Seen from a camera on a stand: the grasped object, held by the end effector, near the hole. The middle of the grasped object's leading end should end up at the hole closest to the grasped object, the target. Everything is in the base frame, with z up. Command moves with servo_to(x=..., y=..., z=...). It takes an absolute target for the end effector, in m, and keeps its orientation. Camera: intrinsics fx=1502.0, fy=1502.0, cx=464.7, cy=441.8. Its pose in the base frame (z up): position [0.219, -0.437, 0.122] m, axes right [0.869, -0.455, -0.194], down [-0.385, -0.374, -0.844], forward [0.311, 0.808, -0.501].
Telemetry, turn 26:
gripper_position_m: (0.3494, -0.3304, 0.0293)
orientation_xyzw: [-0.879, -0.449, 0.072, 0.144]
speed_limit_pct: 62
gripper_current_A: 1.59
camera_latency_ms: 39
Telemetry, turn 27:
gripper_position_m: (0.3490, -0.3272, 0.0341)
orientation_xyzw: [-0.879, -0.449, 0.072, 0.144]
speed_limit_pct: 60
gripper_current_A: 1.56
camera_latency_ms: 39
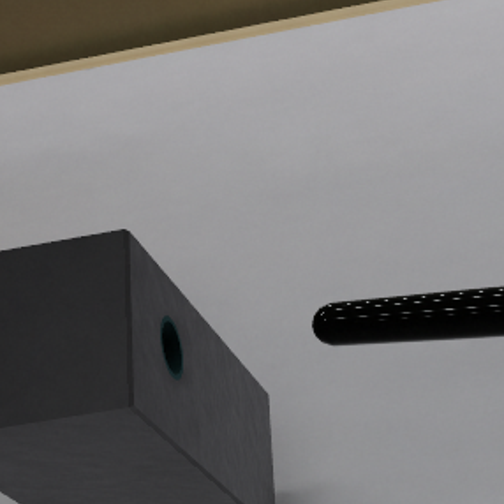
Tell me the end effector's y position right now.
-0.3272
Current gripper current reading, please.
1.56 A
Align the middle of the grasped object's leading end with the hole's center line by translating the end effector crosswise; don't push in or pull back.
servo_to(x=0.3489, y=-0.3274, z=0.0344)
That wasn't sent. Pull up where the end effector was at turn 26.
(0.3494, -0.3304, 0.0293)
